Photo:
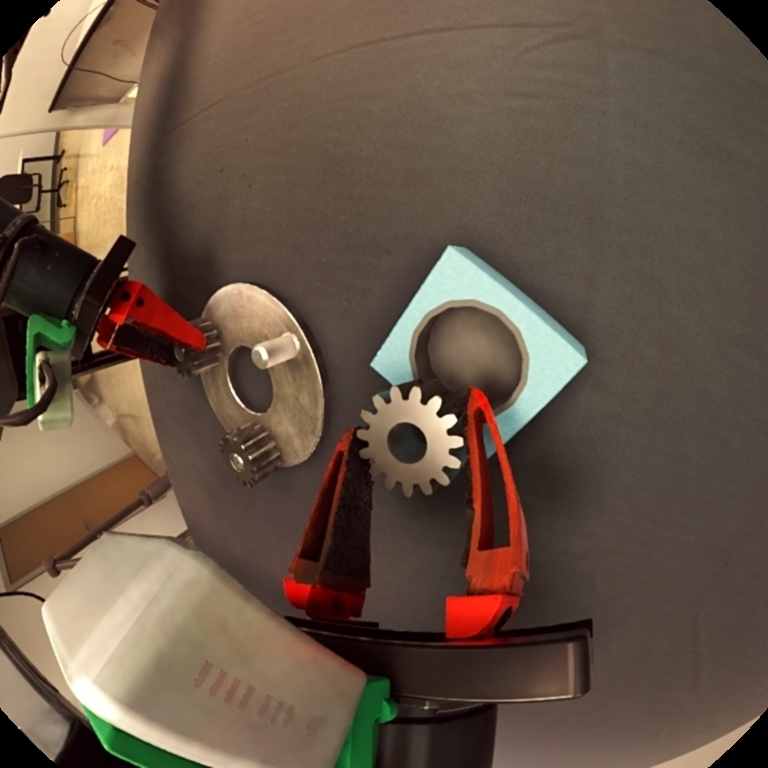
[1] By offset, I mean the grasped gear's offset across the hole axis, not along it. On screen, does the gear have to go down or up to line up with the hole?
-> Up
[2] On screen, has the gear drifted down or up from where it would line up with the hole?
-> Down
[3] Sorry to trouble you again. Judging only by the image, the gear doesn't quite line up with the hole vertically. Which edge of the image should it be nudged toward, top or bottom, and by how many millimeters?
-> Top, 29 mm
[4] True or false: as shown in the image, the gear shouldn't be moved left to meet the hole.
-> True
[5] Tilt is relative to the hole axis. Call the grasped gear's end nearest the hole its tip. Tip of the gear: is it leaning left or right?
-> Left.
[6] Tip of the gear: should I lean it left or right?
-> Right.
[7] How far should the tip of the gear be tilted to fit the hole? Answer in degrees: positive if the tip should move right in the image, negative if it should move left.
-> +1.9°
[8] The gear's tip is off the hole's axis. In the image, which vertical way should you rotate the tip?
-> Up
